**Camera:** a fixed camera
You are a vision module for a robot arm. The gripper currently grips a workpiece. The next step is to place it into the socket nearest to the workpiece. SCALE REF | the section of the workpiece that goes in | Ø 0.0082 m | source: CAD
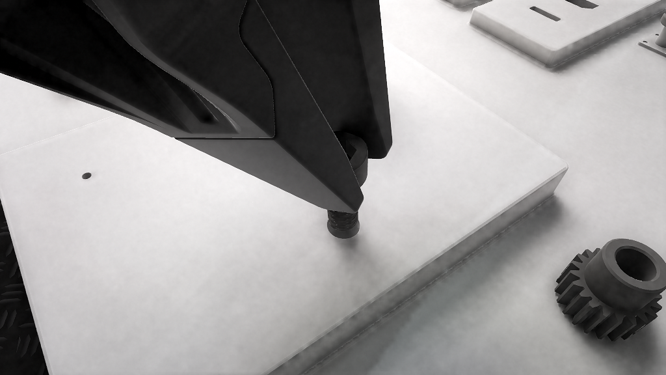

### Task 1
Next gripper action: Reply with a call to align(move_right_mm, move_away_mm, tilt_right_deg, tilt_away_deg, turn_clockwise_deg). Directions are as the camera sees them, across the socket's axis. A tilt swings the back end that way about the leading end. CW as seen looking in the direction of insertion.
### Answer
align(0.3, 0.0, 4, 6, 0)

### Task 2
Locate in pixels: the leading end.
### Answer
(343, 218)

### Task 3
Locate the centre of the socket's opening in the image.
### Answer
(343, 224)

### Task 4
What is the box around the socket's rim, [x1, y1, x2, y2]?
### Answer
[327, 212, 359, 238]

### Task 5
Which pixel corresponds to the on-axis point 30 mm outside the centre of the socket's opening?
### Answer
(350, 145)

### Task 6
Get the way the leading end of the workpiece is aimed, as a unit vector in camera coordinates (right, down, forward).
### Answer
[0.05, 0.58, 0.81]

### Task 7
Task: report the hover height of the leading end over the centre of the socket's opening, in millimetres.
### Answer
2.8 mm

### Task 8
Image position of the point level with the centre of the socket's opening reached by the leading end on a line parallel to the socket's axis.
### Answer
(342, 224)
